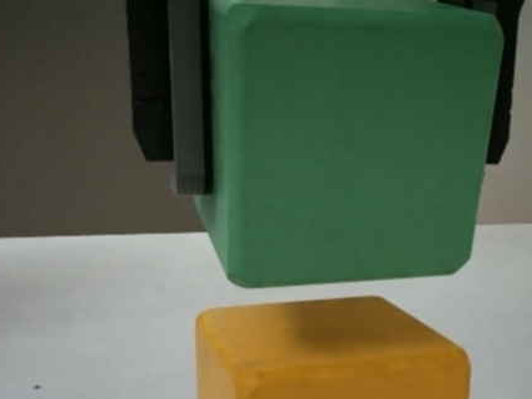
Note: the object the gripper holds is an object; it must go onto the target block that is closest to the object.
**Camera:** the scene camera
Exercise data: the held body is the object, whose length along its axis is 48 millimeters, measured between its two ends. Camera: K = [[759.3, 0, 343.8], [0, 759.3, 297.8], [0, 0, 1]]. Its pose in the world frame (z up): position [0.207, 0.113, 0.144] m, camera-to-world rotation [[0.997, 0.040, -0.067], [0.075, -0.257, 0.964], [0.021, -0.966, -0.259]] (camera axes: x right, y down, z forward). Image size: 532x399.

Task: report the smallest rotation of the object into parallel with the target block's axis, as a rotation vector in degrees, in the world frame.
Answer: [-10, -4, 0]

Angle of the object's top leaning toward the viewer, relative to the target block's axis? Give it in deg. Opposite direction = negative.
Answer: 10

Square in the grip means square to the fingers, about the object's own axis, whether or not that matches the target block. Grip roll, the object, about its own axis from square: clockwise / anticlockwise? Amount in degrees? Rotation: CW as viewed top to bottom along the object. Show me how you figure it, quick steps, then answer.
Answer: Across its bottom, its midline runs from (209, 245) to (423, 234)
Square in the fingers, that would run from (209, 243) to (424, 236)
So it's rolled about 2° anticlockwise
Answer: anticlockwise, 2 deg

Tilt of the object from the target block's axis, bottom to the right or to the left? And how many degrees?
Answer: left, 3 deg

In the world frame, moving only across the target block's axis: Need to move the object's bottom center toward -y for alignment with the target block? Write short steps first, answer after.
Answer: Move to the right ≈ 0.7 mm, along [1.00, 0.10, 0.00]
Move away from the viewer ≈ -3.5 mm, along [-0.10, 1.00, 0.00]
y: 0.7 × 0.1 + -3.5 × 1.0 = -3.4 mm
Answer: yes

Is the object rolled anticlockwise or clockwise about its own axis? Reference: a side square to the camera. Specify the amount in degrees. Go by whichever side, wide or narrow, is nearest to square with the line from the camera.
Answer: anticlockwise, 17 deg

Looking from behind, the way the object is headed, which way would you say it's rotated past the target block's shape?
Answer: Clockwise.

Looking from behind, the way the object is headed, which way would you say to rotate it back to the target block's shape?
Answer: Counterclockwise.

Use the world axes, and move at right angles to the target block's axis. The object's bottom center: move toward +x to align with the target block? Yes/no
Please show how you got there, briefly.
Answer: Move to the right ≈ 0.7 mm, along [1.00, 0.10, 0.00]
Move away from the viewer ≈ -3.5 mm, along [-0.10, 1.00, 0.00]
x: 0.7 × 1.0 + -3.5 × -0.1 = 1.0 mm
Answer: yes

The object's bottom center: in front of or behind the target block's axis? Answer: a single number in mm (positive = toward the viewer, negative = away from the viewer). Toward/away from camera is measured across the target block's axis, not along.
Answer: -3.5

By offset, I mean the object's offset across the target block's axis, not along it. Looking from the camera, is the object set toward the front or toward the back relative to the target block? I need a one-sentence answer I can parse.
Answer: It is set toward the back.

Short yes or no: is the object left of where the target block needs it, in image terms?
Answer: Yes

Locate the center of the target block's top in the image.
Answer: (323, 326)

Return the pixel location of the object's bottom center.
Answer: (321, 239)

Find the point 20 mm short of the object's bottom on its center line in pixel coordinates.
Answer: (326, 147)

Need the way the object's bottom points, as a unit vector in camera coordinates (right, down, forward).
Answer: [-0.07, 0.90, 0.43]

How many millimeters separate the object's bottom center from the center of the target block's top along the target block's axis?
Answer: 18.3 mm

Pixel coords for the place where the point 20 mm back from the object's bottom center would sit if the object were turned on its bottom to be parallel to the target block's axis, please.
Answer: (322, 144)

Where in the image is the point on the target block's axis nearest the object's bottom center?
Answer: (324, 242)

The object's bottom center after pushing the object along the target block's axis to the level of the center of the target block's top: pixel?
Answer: (320, 322)
